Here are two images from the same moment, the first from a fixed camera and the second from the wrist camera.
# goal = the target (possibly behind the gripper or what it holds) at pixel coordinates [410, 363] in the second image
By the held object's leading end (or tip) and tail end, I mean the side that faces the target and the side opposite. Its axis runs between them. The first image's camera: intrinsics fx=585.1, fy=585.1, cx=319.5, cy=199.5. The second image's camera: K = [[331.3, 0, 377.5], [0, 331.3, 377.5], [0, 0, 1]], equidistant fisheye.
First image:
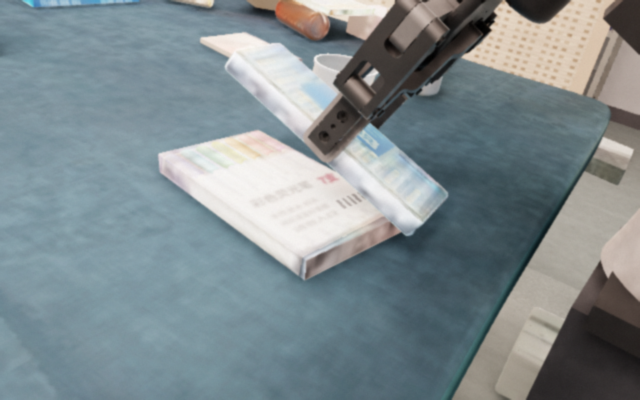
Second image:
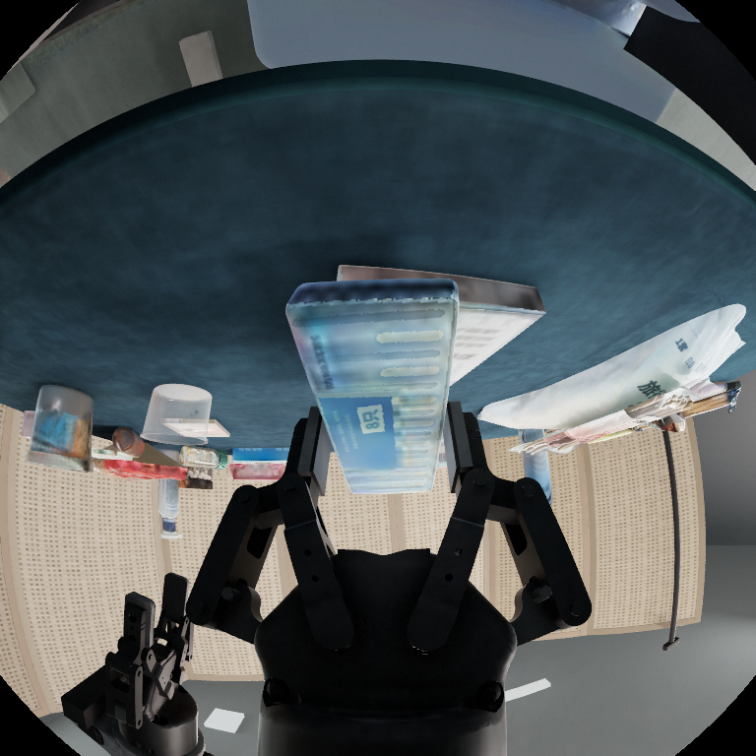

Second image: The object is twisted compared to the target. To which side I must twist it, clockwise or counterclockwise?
Clockwise
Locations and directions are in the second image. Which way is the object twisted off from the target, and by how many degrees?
Counterclockwise, 15°
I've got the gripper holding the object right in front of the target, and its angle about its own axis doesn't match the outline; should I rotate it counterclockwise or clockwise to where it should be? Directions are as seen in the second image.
Rotate it 15° clockwise.
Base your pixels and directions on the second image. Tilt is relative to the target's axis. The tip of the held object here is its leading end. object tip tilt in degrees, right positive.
2
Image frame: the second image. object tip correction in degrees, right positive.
-2
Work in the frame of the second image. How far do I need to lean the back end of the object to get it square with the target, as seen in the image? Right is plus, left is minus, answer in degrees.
2°
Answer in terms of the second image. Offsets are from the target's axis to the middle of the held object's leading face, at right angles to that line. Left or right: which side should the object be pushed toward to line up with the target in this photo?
right
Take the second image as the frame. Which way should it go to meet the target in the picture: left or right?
Right
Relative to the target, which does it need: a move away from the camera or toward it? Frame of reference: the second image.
away
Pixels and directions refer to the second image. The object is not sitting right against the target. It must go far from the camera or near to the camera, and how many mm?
Far from the camera, by 23.6 mm.
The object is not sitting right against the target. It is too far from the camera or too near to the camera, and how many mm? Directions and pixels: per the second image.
Too near to the camera, by 23.6 mm.
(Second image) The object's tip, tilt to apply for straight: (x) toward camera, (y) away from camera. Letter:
x
